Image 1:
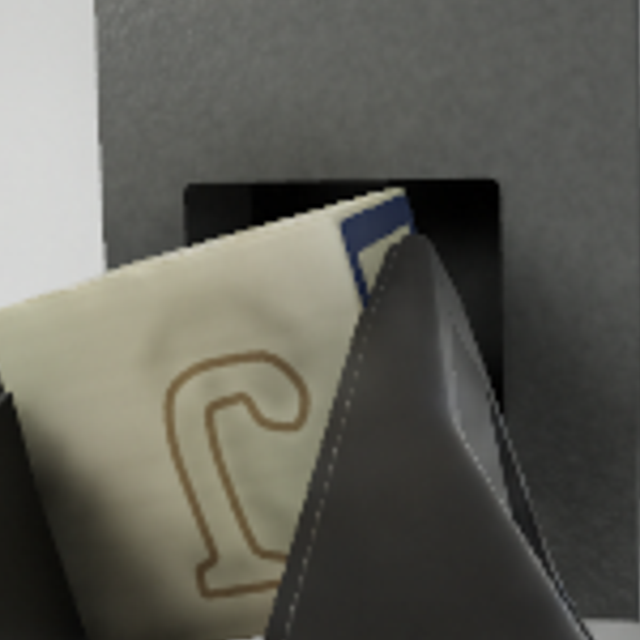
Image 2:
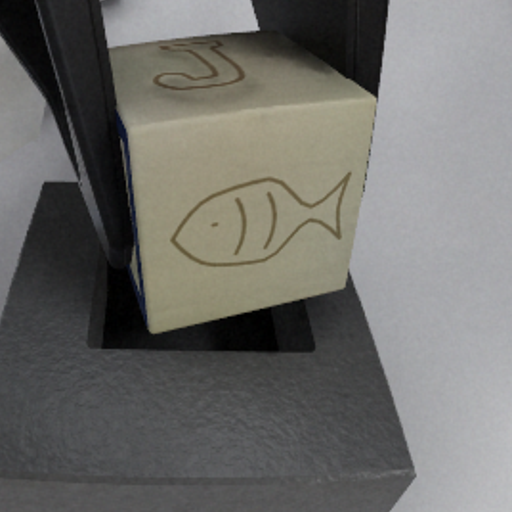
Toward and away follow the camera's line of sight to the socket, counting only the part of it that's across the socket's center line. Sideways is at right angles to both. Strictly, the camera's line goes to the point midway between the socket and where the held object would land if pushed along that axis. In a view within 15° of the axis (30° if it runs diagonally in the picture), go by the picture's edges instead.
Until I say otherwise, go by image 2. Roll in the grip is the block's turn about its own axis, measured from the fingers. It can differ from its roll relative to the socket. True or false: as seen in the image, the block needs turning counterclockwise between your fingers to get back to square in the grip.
False
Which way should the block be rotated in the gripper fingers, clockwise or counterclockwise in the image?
Clockwise
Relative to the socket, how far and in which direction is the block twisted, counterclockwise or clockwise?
It's twisted 15° counterclockwise.
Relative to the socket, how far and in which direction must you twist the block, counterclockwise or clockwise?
Twist it 15° clockwise.
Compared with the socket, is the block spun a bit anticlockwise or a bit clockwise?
anticlockwise
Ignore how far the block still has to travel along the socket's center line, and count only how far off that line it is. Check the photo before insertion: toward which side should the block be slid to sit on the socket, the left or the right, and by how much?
The left, 3 mm
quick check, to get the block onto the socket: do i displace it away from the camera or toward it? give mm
toward the camera, 3 mm
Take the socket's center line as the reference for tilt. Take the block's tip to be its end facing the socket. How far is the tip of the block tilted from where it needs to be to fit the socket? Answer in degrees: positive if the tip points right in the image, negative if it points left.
+5°
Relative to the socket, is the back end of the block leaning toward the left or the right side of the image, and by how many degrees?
Toward the left side, 5 degrees
